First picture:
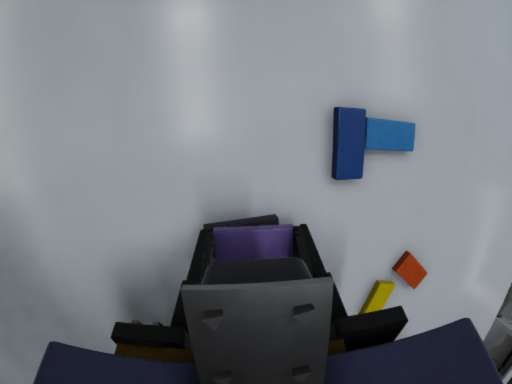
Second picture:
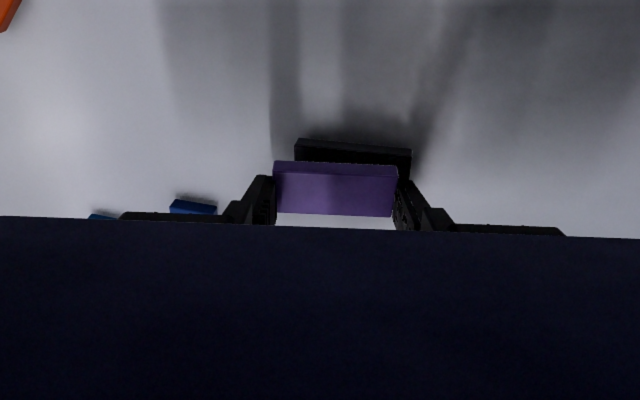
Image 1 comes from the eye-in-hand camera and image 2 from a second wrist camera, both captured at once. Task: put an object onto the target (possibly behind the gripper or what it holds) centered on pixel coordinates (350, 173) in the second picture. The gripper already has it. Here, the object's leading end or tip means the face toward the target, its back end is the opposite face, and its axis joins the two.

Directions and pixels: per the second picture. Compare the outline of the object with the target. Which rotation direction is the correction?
Counterclockwise
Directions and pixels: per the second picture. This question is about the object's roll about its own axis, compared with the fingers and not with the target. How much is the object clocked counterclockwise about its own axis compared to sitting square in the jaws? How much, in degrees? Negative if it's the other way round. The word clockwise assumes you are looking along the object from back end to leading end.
-1
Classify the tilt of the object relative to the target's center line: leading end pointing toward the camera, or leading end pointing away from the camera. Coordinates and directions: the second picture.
Toward
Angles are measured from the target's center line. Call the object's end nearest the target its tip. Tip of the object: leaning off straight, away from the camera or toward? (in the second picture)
Toward
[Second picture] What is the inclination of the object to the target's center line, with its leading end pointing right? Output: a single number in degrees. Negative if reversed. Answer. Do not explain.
-11
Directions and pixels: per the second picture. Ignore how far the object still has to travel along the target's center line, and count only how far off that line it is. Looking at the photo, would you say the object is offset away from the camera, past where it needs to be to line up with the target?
Yes
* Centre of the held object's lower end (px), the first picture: (254, 242)
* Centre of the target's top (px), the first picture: (243, 238)
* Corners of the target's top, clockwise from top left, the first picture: (202, 228), (279, 217), (280, 247), (208, 259)
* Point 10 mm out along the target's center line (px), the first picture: (246, 246)
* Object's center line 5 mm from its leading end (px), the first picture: (254, 245)
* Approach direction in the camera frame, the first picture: [-0.21, -0.27, 0.94]
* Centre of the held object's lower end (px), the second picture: (333, 183)
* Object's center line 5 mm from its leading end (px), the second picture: (333, 192)
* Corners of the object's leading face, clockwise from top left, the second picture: (273, 158), (397, 164), (389, 206), (274, 201)
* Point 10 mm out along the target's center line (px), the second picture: (346, 188)
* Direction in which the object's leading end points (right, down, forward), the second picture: [0.02, -0.66, 0.75]
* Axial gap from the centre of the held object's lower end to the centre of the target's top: 7.0 mm
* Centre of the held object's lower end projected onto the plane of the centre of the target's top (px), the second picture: (337, 173)
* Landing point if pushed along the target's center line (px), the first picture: (251, 236)
